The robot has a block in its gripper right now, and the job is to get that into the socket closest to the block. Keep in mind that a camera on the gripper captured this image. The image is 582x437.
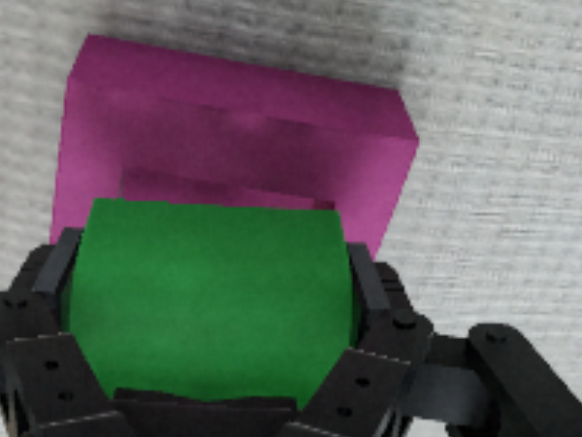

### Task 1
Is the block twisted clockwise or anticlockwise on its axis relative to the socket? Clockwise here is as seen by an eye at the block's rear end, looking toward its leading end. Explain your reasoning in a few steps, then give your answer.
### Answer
Across its leading end, its midline runs from [97, 289] to [324, 302]
Matched to the socket, that would run from [98, 276] to [320, 314]
So it's rolled about 8° anticlockwise
Answer: Anticlockwise
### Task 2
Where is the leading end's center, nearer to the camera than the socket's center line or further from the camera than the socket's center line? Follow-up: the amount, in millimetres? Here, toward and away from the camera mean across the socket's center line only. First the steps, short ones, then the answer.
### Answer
Leading end at [210, 297], socket at [210, 266]
Gap along the axis ≈ 29.3 mm
Pushed straight in, it lands at [214, 233]
Its miss has a component of 33.5 px nearer to the camera
Scale that way ≈ 2.43 px/mm
Offset = 33.5 / 2.43 = 13.8 mm
Answer: 13.8 mm nearer
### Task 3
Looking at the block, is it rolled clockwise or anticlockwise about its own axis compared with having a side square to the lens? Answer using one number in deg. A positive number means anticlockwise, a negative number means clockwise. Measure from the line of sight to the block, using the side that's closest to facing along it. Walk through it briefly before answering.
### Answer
Across its leading end, its midline runs from [97, 289] to [324, 302]
Square to the camera, that would run from [97, 289] to [324, 301]
So it's rolled about 0°
Answer: 0
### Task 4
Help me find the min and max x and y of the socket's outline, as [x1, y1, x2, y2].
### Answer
[98, 165, 336, 347]
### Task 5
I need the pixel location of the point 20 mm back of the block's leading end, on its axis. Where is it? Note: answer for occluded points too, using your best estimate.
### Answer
[207, 348]
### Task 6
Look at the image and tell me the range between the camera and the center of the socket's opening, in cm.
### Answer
23.9 cm
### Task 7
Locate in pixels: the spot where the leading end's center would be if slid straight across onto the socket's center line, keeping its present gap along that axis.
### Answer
[206, 331]
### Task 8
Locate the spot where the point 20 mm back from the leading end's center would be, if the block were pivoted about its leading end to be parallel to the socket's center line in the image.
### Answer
[207, 350]
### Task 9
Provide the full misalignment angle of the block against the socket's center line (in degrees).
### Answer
2
